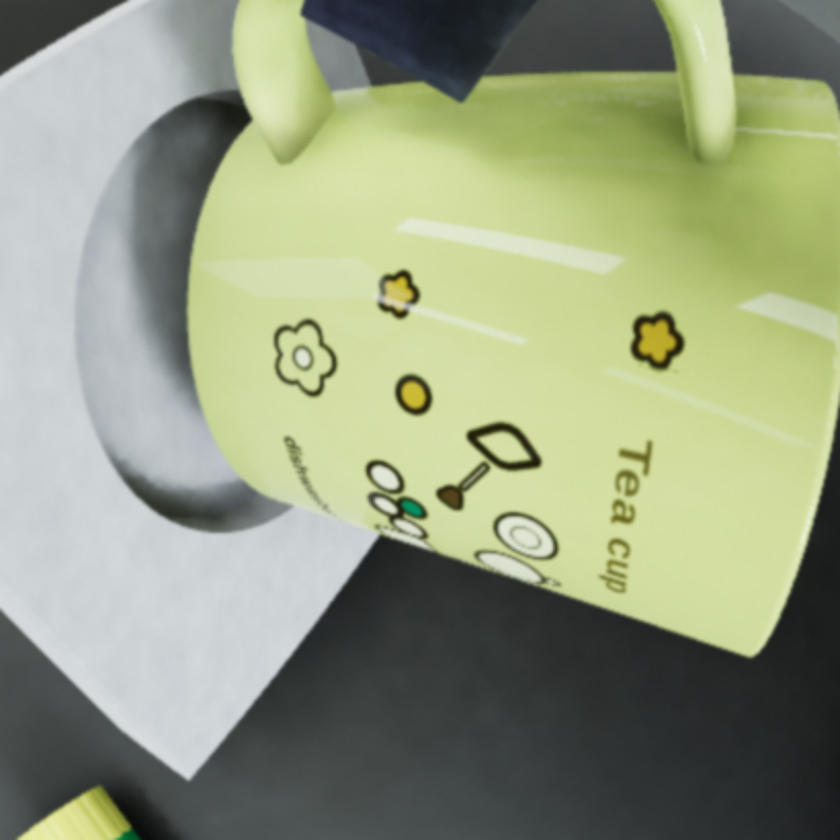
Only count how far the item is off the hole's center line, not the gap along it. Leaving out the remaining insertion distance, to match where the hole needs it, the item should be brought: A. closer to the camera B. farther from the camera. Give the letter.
A

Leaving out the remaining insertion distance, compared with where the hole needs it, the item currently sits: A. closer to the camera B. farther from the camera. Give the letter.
B

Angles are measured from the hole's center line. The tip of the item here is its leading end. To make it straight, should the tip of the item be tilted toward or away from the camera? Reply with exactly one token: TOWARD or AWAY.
AWAY

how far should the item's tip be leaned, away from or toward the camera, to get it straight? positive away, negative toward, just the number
+4°

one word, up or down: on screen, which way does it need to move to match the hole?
down

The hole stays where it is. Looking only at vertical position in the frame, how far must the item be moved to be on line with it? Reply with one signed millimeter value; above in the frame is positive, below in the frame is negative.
-4.0 mm
